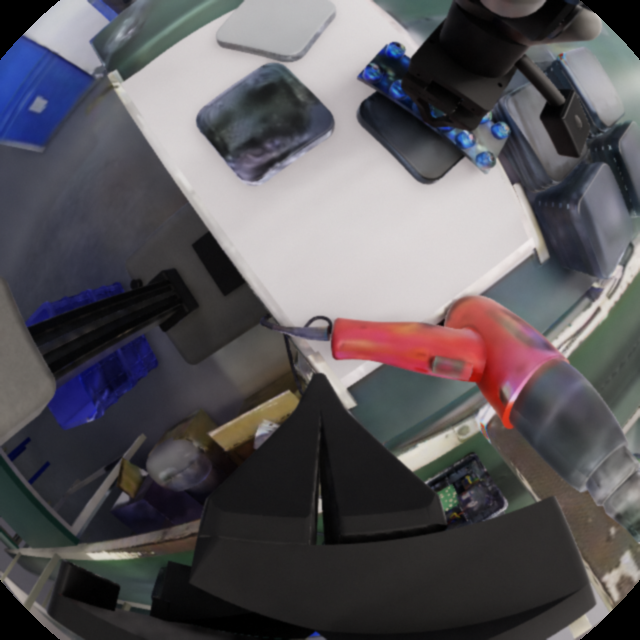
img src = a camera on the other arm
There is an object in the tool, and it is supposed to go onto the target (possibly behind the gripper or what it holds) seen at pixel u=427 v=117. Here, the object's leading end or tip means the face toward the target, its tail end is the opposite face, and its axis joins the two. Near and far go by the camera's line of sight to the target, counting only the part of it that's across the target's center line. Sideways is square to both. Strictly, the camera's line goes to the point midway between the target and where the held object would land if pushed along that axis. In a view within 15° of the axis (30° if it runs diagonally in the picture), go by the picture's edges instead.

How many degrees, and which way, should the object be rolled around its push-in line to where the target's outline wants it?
12° clockwise.
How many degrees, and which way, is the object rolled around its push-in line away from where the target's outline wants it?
12° counterclockwise.
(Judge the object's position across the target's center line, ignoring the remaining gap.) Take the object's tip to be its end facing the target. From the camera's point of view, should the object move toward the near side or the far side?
Toward the near side.
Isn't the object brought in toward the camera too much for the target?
No
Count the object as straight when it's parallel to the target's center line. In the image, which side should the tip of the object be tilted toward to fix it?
Right
